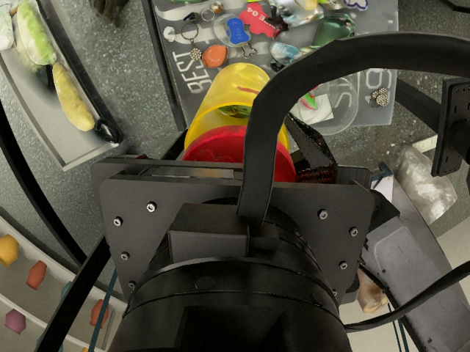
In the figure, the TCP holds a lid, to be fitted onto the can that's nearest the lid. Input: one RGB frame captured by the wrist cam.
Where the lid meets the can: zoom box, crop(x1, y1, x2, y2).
crop(160, 60, 330, 230)
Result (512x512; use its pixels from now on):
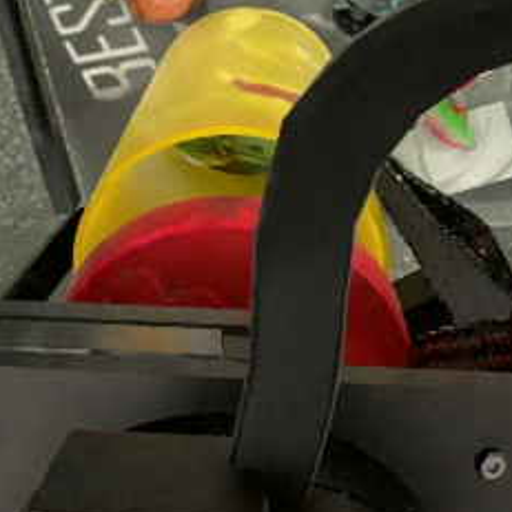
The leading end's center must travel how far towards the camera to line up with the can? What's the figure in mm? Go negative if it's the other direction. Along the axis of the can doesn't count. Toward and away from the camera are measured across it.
+13.3
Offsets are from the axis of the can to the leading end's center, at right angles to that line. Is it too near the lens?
No
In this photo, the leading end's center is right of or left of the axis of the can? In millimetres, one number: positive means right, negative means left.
+1.0
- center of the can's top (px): [231, 278]
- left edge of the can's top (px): [72, 270]
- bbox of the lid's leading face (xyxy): [59, 195, 403, 473]
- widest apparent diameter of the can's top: 319 px
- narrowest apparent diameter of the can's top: 272 px
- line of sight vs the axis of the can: 31.8°
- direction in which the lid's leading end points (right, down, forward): [0.03, -0.60, 0.80]
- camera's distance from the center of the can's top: 18.3 cm
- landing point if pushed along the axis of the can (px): [232, 320]
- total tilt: 0.6°
